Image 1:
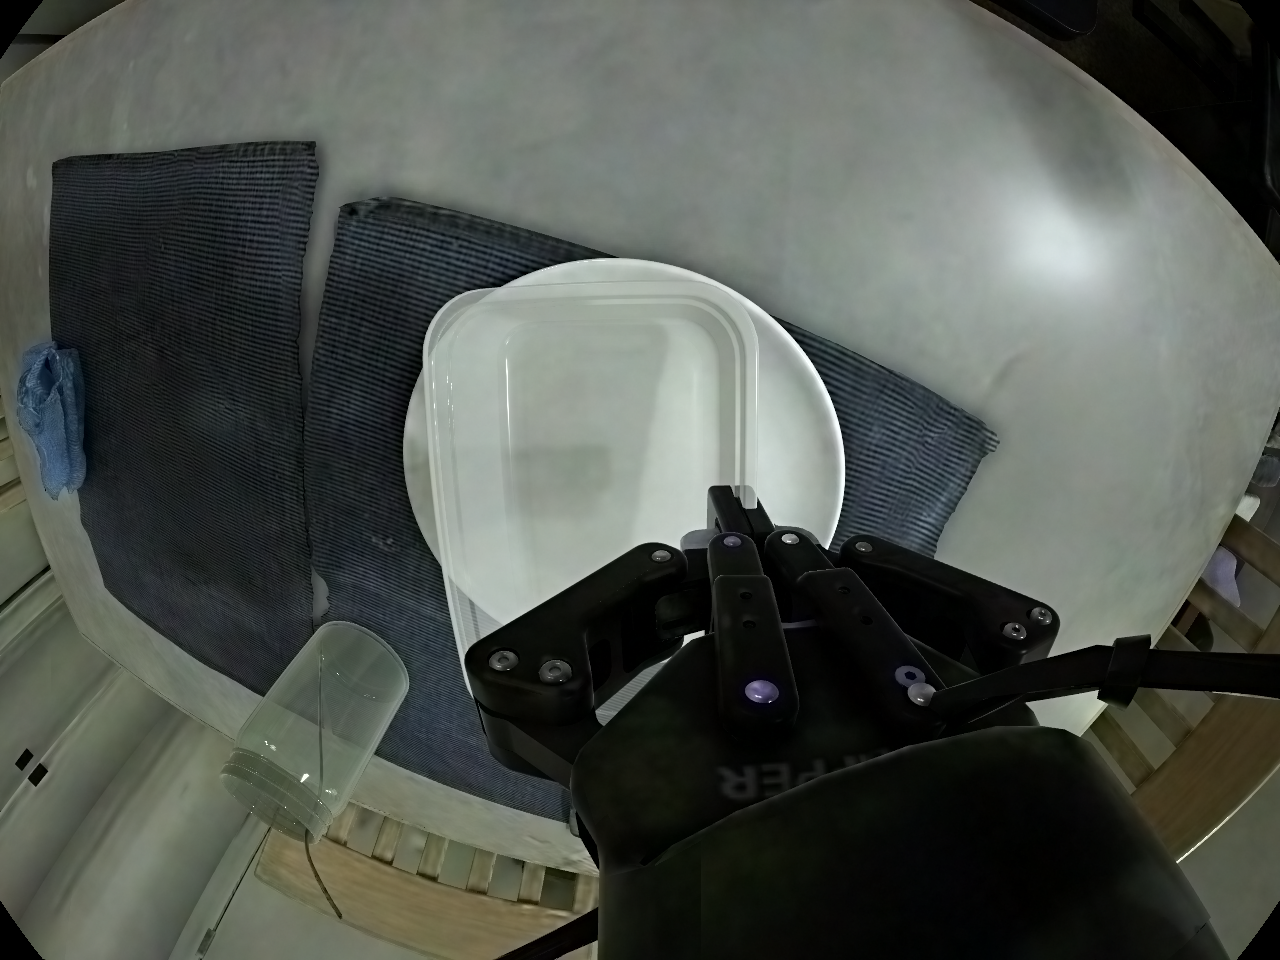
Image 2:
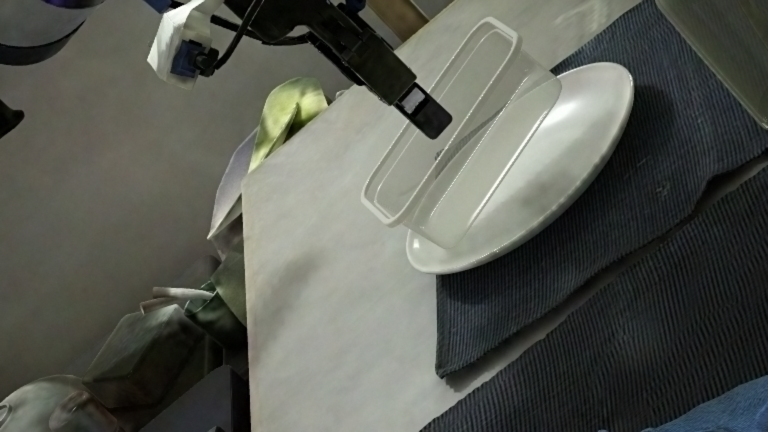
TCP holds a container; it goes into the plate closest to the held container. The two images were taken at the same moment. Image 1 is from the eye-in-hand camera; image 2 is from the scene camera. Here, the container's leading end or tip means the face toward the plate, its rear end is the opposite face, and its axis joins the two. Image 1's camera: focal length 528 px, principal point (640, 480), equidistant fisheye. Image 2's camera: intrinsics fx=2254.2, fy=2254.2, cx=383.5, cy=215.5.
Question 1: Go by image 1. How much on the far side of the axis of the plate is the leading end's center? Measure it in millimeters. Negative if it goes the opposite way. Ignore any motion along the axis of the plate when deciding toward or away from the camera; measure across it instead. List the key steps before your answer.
Image 1: leading end at (612, 500), plate at (614, 500)
Image 2: leading end at (495, 157), plate at (517, 164)
Let g be the gap along the axis, d the offset away from image 1's camera, and s the offset to the right in image 1
s ≈ -0.8 mm
In image 1 it looks -0.1 mm out along the axis: 0.48 g + 0.88 d = -0.1
In image 2 it looks 14.0 mm out along the axis: 0.93 g - 0.08 d + 0.36 s = 14.0
Solving: g = 14.7 mm, d = -8.1 mm
So: -8.1
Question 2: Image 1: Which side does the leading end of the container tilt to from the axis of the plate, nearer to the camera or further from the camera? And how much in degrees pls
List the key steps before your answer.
If it were straight, the container would be seen about 29° from end-on
It's seen about 18° from end-on
Its rear end leans 29 - 18 = 11° nearer to the camera, so its leading end points further from the camera
So: Further, 11 deg
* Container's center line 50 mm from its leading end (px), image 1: (591, 545)
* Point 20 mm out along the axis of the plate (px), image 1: (607, 524)
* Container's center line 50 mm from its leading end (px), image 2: (437, 117)
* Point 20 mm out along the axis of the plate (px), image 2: (499, 144)
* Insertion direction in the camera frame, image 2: [0.65, 0.67, 0.35]
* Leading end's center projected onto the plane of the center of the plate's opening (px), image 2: (508, 172)
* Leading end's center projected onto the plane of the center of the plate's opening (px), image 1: (617, 483)
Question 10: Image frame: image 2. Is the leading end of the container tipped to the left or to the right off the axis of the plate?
Right
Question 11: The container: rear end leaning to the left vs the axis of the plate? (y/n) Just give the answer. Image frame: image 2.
Yes
